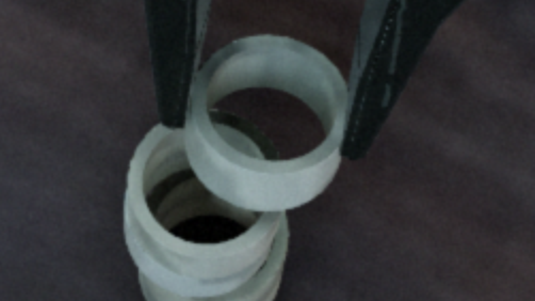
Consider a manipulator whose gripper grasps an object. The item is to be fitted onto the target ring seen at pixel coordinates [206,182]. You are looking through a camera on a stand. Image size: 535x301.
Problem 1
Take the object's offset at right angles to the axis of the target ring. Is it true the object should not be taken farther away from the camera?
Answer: Yes
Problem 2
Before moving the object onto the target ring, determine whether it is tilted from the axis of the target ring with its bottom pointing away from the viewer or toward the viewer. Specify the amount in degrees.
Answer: 9.9° toward
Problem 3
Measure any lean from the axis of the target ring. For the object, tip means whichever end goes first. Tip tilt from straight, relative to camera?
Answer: 9.9° toward the camera.
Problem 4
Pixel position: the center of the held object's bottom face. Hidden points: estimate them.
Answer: [263, 142]
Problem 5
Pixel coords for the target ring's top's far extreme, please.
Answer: [217, 108]
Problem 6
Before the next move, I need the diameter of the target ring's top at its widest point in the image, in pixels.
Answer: 159
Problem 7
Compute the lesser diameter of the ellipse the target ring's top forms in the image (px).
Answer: 148
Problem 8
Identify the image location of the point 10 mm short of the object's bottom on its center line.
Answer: [271, 104]
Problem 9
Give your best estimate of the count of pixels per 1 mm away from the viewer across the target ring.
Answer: 7.1
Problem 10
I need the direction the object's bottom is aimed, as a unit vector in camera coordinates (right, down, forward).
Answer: [-0.14, 0.50, 0.86]
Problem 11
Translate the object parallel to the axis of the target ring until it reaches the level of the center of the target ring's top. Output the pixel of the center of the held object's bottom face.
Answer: [262, 148]
